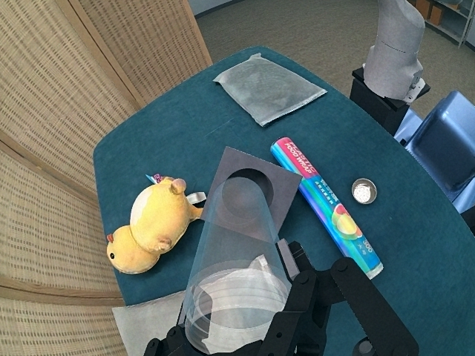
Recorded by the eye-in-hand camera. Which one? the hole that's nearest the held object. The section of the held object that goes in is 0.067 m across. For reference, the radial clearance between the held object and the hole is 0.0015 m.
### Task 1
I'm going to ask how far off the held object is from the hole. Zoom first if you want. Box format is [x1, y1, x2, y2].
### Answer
[130, 120, 360, 350]
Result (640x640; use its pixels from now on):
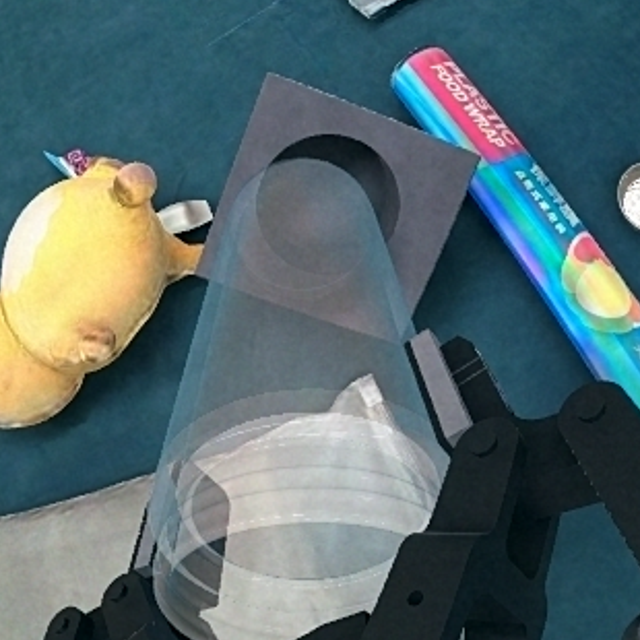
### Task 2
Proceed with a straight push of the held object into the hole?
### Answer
Not yet. Tilt the held object's back end 7 degrees toward the top of the picture, pivoting on its leading end. Move the held object 13.2 mm right and 6.0 mm toward the top of the picture. Then slide it straight in.
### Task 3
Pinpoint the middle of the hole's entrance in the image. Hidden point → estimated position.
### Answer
[328, 206]
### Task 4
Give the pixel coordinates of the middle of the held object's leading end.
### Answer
[301, 226]
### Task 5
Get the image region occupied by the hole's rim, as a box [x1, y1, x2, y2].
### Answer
[256, 134, 399, 274]
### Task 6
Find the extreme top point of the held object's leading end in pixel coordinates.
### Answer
[301, 157]
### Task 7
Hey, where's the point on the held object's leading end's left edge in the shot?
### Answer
[229, 226]
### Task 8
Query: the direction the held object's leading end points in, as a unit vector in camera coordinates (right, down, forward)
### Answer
[-0.01, -0.27, 0.96]
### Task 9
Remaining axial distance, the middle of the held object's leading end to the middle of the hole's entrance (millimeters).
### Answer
Unclear from nearly end-on: probably 0 to 26 mm. A side view would help.
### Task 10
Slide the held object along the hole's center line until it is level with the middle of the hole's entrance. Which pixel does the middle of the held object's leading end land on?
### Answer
[301, 218]
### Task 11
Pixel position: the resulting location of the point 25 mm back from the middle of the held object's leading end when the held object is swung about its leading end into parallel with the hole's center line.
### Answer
[302, 241]
